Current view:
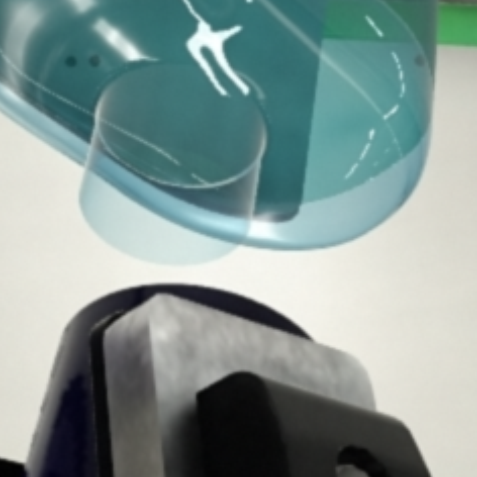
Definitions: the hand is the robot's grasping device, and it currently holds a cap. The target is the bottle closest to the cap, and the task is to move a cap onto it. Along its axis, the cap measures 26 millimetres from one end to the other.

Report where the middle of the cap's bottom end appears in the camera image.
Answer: x=195, y=372
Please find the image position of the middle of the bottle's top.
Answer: x=184, y=125
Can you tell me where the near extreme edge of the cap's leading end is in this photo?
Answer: x=213, y=284
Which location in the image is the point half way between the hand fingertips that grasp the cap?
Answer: x=100, y=423
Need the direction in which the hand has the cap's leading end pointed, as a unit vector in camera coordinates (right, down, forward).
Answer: [0.19, -0.75, 0.63]
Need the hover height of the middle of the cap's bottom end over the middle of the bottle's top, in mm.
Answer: 24.9 mm
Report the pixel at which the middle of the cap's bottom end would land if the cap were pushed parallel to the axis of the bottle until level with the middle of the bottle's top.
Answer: x=233, y=152
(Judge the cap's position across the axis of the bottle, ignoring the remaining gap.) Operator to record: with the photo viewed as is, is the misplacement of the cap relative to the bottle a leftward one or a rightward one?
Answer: Rightward
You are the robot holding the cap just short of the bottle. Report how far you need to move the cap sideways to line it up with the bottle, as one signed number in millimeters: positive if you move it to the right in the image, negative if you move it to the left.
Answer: -4.8 mm
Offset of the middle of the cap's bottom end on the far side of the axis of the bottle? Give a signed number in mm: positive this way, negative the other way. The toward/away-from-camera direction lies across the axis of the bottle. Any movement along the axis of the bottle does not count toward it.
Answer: 2.2
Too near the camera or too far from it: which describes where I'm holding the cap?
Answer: Too far from it.
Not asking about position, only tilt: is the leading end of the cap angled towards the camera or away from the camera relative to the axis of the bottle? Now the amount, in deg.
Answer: Away, 1°
